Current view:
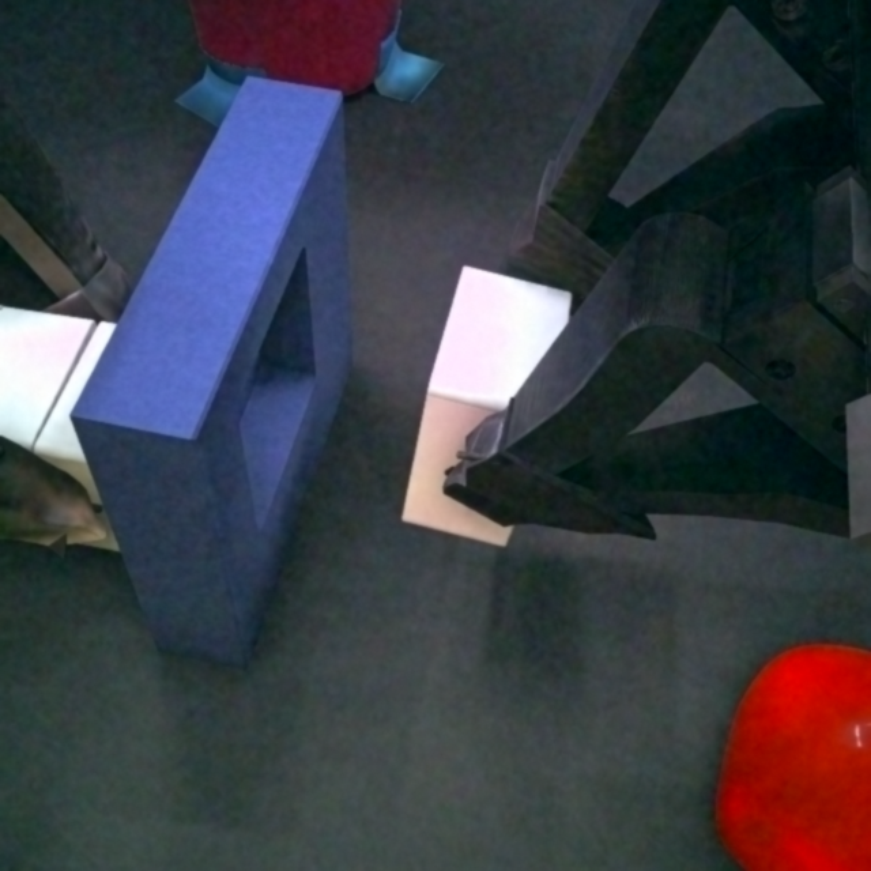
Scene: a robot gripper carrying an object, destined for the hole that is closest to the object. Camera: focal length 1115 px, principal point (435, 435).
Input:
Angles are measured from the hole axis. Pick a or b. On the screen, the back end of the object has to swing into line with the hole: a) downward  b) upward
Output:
b
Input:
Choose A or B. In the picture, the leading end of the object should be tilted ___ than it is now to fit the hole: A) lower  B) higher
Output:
A
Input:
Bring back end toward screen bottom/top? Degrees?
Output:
Toward screen top, 3°
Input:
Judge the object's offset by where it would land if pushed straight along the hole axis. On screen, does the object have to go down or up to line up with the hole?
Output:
Down
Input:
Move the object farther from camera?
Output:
Yes
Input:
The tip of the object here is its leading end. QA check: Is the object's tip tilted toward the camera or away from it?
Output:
The tip is tilted 4° toward the camera.
